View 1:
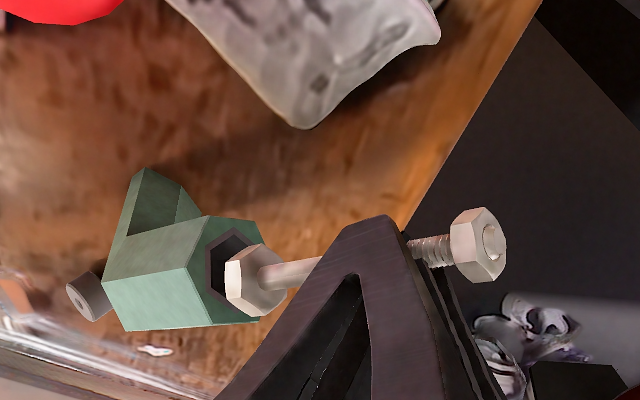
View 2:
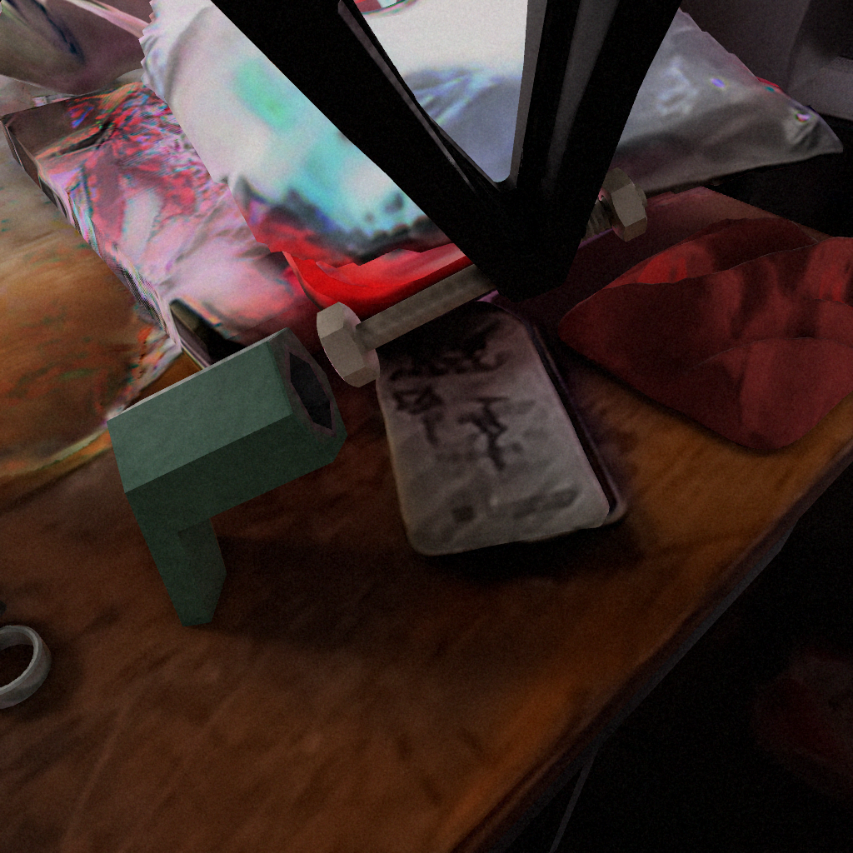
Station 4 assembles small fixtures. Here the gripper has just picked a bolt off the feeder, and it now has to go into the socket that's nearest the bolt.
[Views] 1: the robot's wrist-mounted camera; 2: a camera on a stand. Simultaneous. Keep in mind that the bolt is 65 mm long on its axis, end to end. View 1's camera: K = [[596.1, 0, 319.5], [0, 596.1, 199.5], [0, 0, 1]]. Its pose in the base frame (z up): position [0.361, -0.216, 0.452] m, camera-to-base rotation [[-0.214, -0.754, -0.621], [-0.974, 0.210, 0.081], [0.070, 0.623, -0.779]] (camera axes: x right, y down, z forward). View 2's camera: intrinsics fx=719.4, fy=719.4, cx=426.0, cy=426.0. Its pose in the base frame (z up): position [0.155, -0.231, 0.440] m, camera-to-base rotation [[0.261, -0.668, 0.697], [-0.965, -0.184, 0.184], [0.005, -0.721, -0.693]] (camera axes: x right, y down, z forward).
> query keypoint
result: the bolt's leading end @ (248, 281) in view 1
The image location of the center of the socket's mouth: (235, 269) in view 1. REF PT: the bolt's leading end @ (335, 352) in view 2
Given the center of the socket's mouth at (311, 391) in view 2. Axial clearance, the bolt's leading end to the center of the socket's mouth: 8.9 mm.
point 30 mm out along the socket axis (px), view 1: (323, 254)
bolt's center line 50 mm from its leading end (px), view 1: (423, 253)
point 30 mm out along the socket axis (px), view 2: (441, 329)
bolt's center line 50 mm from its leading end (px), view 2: (564, 234)
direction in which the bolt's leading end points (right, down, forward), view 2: [-0.89, 0.43, 0.18]
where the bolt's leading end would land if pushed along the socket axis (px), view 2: (297, 370)
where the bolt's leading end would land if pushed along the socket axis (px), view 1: (224, 284)
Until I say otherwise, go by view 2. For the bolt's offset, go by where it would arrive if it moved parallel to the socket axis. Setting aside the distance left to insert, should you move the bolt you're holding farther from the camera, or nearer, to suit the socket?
Farther
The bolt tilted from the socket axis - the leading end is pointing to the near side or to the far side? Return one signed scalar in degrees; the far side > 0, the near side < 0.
-1
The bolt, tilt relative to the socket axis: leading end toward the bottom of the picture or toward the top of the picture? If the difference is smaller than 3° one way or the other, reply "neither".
neither
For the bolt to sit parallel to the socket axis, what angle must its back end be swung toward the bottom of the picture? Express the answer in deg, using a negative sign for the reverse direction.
1
